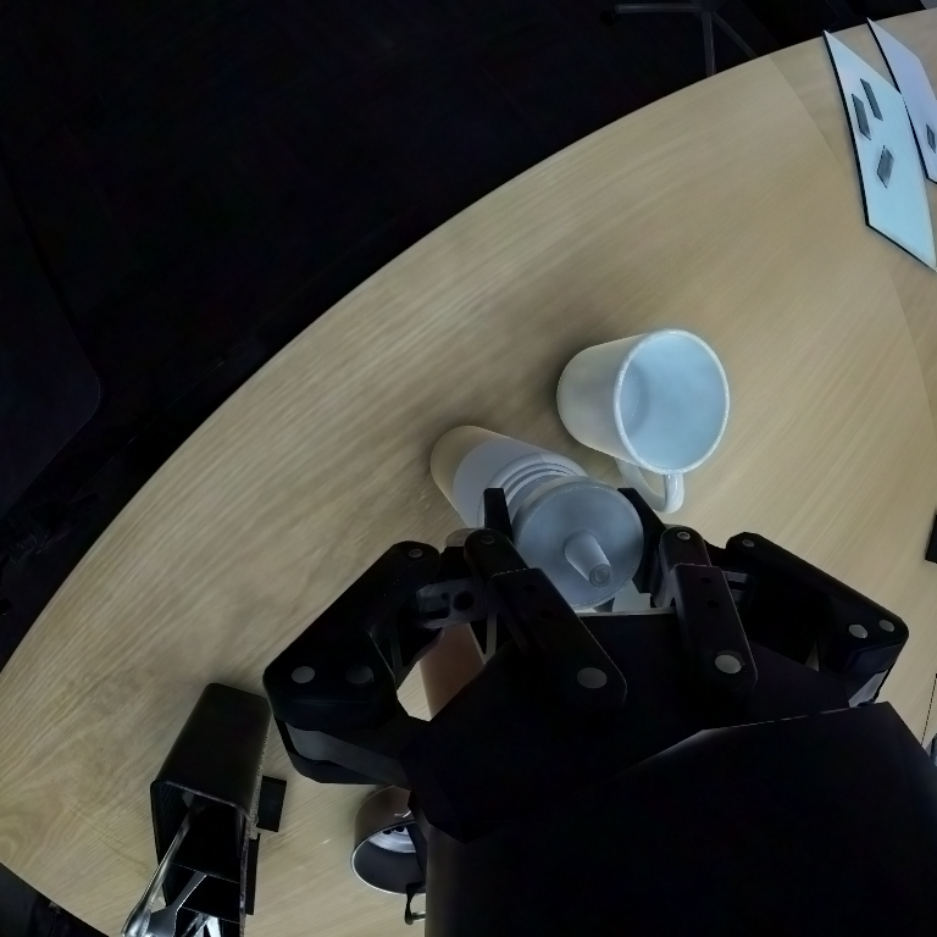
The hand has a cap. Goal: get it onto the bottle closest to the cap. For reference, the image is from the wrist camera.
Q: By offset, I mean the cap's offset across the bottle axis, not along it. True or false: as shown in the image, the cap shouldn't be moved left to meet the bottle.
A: True
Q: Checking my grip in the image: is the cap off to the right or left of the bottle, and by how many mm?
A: Left, 2 mm
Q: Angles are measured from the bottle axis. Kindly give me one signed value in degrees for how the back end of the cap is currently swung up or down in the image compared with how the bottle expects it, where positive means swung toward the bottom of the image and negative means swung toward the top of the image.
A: -2.5°
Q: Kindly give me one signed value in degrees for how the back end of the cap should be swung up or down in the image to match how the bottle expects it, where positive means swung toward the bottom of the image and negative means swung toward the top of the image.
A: +2.5°
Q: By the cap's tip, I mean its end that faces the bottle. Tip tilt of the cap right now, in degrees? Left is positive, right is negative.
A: -11.9°
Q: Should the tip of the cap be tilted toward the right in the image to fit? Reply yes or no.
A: no
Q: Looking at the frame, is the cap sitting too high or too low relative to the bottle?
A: Too high
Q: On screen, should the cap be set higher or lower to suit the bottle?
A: lower
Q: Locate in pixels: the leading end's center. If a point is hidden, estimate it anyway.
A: (573, 539)
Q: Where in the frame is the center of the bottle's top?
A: (554, 527)
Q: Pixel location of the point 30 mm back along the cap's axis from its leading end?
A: (598, 570)
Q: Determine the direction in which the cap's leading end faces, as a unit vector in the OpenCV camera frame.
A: [0.00, -0.12, 0.99]
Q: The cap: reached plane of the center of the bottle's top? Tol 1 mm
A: No
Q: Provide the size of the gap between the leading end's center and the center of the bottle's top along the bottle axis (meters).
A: 0.020 m
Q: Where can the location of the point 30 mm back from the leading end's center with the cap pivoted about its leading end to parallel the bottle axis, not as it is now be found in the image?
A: (620, 573)
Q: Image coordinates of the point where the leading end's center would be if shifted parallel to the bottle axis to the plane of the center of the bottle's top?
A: (550, 522)
